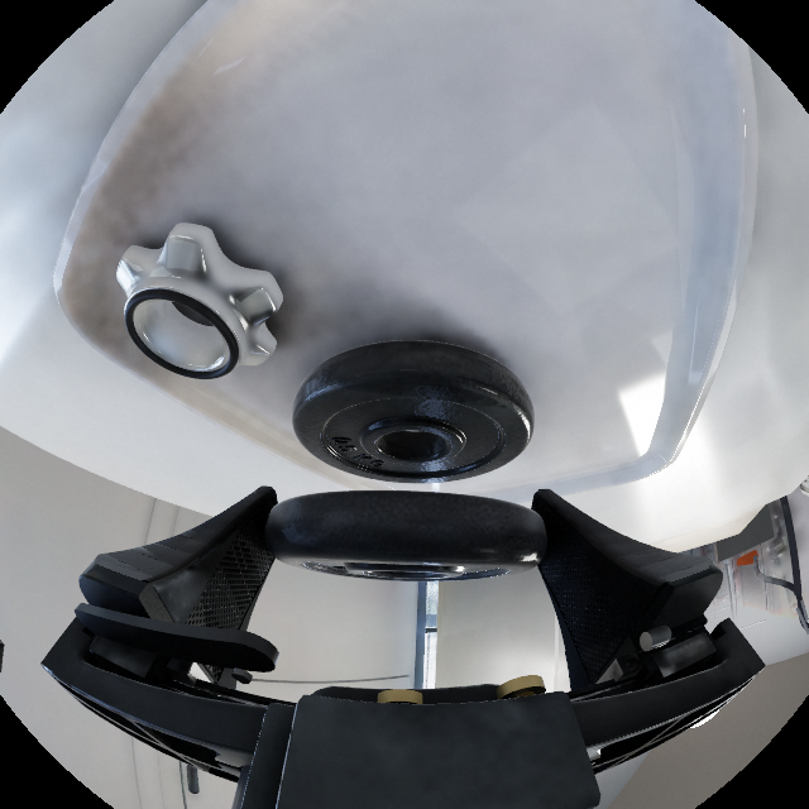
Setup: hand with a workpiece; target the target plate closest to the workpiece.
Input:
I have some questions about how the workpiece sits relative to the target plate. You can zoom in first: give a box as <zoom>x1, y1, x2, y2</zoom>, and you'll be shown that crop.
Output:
<zoom>180, 190, 670, 680</zoom>
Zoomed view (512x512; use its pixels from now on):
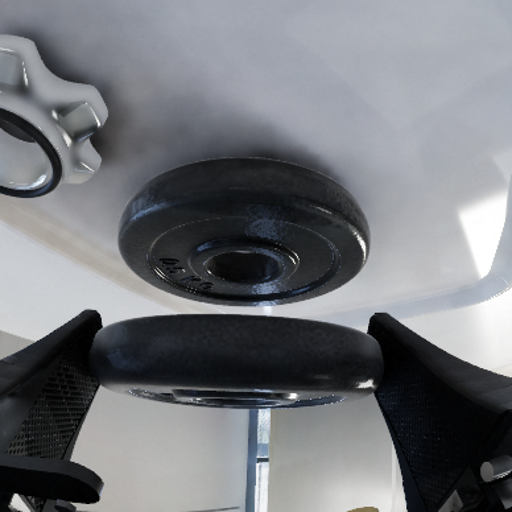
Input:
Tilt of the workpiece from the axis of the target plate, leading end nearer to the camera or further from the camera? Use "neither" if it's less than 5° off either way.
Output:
neither
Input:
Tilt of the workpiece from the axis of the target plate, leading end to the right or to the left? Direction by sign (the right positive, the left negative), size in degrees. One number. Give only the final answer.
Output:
-0.5
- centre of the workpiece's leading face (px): (236, 354)
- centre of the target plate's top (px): (241, 271)
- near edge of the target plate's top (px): (244, 200)
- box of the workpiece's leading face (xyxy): [96, 310, 377, 375]
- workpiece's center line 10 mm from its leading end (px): (235, 384)
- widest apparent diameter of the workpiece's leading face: 281 px
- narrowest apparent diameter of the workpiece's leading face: 64 px
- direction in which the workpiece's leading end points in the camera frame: [0.04, -0.84, 0.54]
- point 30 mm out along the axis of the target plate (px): (238, 352)
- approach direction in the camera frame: [0.05, -0.85, 0.52]
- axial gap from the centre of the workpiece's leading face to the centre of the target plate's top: 31.0 mm
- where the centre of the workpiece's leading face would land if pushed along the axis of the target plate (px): (240, 270)
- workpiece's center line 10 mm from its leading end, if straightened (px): (235, 384)
